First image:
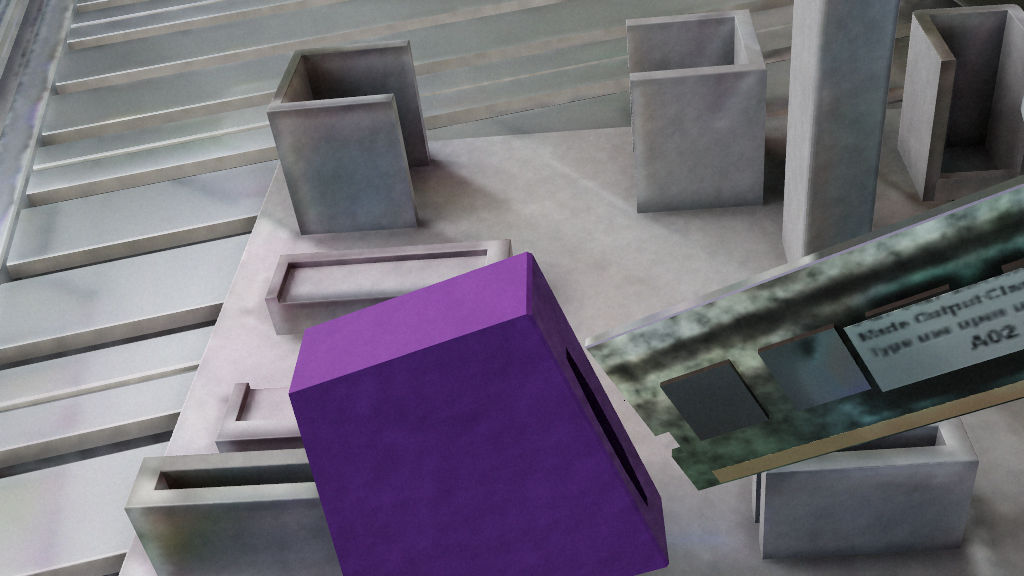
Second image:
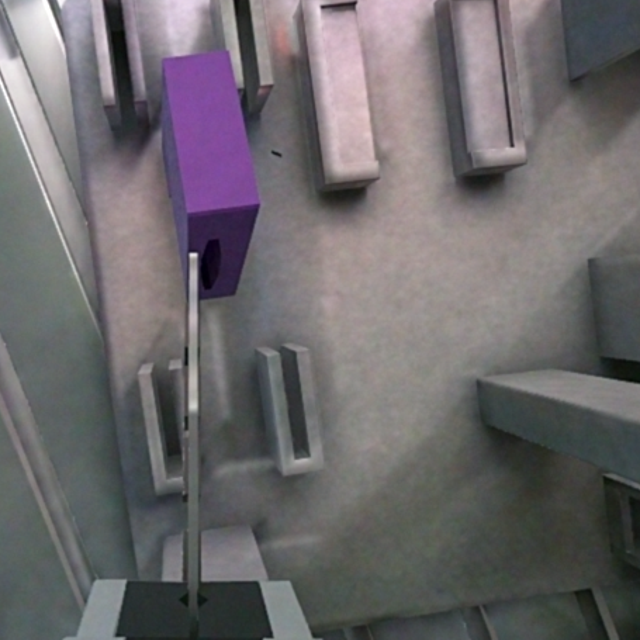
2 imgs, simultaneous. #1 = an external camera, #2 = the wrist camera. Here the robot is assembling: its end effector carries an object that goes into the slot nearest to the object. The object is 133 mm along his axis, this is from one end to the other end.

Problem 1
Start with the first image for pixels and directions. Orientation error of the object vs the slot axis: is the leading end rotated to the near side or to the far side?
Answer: Far side
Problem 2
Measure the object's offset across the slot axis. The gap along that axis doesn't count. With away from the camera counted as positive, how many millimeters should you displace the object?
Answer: 8 mm
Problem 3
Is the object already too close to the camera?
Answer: Yes
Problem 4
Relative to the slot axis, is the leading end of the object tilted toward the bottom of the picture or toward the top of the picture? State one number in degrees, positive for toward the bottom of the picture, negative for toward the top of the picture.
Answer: +1
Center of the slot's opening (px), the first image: [609, 431]
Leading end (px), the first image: [644, 418]
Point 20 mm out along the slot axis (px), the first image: [742, 392]
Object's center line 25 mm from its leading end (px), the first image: [816, 362]
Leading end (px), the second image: [192, 291]
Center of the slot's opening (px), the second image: [210, 267]
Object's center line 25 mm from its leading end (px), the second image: [191, 400]
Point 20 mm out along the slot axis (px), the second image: [224, 350]
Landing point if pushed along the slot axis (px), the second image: [187, 261]
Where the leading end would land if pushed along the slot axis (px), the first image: [596, 432]
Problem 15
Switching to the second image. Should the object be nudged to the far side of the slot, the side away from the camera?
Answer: Yes
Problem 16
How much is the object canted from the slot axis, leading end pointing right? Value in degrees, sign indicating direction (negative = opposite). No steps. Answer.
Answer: +8
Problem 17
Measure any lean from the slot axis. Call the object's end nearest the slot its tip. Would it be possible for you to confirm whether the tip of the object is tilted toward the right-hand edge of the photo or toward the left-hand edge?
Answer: It is tilted toward the right-hand edge.
